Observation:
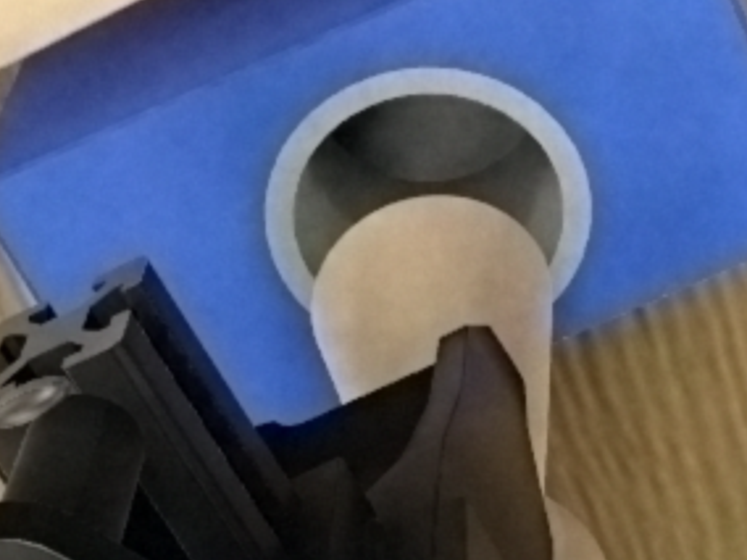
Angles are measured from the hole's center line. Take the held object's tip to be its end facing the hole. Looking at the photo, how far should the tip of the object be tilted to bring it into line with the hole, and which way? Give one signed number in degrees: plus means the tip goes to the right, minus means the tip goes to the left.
5°
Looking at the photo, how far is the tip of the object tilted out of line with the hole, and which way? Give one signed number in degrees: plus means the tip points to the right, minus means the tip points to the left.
-5°
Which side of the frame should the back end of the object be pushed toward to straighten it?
Left
